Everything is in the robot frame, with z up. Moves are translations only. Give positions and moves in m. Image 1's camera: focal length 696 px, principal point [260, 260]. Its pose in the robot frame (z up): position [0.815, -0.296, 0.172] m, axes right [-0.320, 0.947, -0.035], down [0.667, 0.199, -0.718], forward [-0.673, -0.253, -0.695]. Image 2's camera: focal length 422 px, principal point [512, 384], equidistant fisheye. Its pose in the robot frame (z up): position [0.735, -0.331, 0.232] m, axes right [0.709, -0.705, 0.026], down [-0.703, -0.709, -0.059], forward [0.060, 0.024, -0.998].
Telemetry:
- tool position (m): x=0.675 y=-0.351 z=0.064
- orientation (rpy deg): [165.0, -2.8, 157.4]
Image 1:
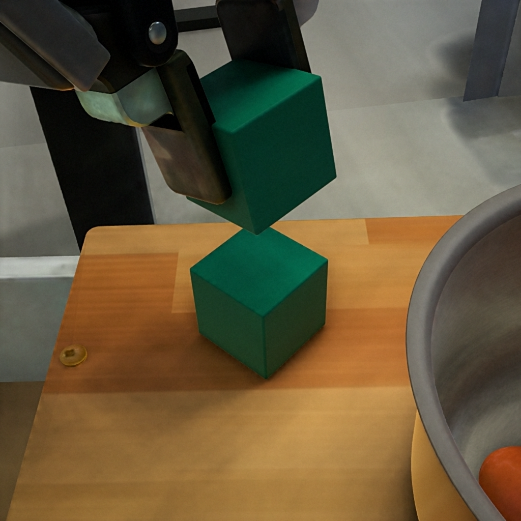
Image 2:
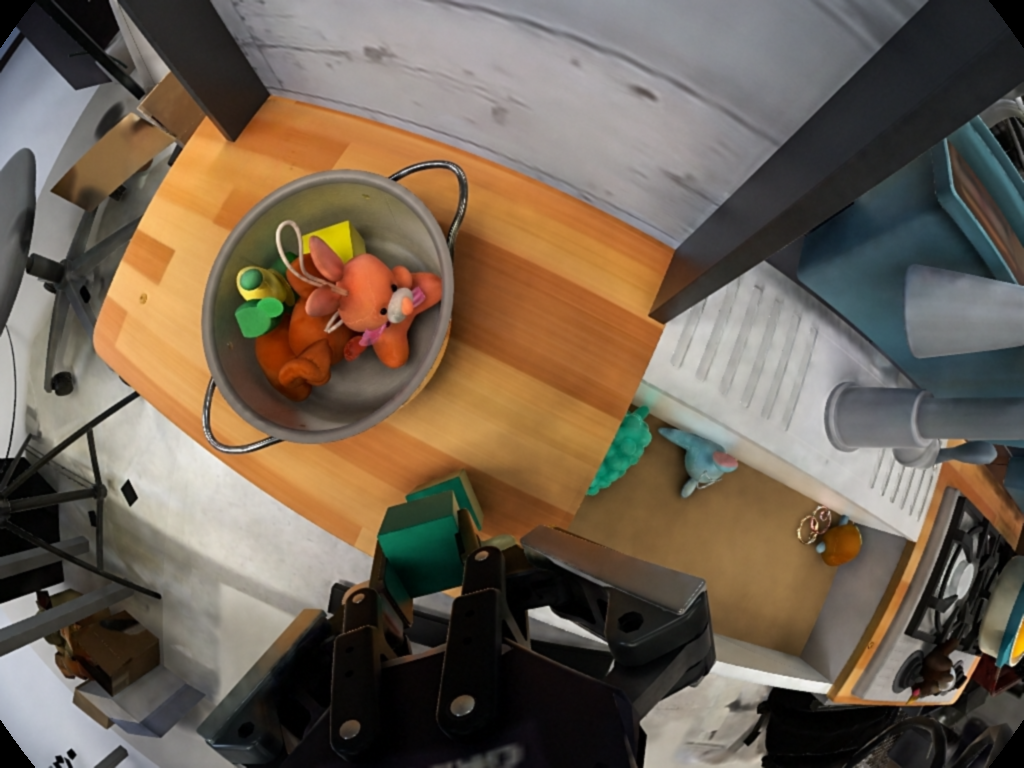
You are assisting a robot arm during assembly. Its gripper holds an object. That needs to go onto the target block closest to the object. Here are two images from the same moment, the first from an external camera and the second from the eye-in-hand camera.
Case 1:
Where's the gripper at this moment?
x=0.675 y=-0.351 z=0.064

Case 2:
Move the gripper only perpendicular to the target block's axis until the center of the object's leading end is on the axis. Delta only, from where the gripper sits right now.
x=0.001 y=-0.001 z=0.000

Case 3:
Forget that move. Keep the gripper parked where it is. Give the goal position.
x=0.675 y=-0.351 z=0.064
